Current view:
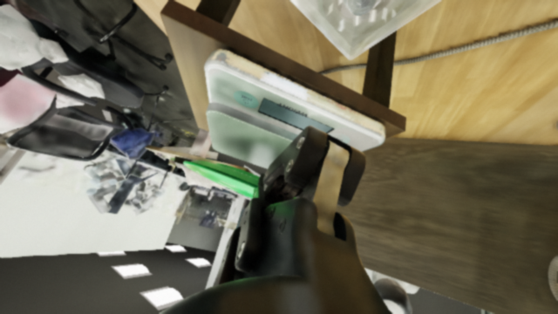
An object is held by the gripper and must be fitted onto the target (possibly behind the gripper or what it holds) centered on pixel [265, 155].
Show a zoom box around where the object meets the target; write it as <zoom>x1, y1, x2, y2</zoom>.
<zoom>130, 20, 400, 290</zoom>
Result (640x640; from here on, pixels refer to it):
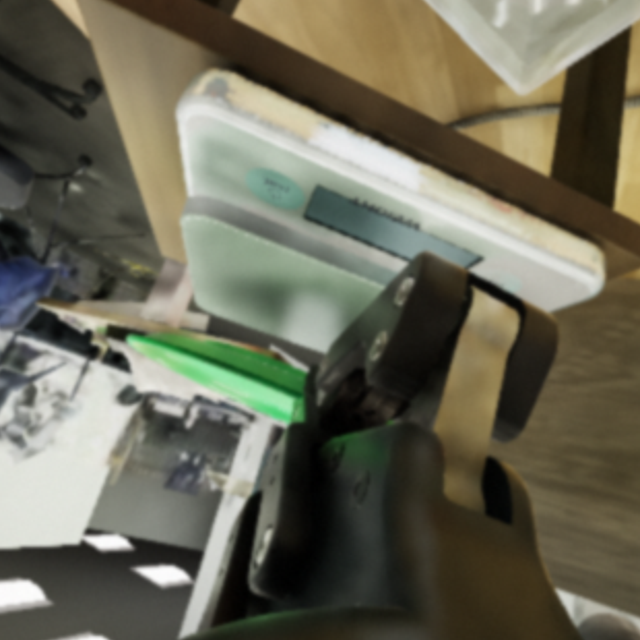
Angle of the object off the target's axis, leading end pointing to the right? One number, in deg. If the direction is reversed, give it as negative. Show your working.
Leading end at [298, 387]
10 mm back along its center line: [291, 404]
If it were straight, that would be at [293, 405]
The difference has a component of 1.9 px to the left
At about 1.8 px/mm, that's 1.9 / 1.8 = 1.1 mm
Its rear end leans asin(1.1 / 10) = 6° that way, so its leading end points to the right
=> 6
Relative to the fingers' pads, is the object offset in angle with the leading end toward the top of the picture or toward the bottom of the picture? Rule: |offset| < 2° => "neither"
Up
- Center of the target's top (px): [321, 321]
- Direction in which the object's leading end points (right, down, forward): [0.37, -0.88, 0.31]
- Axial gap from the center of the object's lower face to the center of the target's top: 39.0 mm
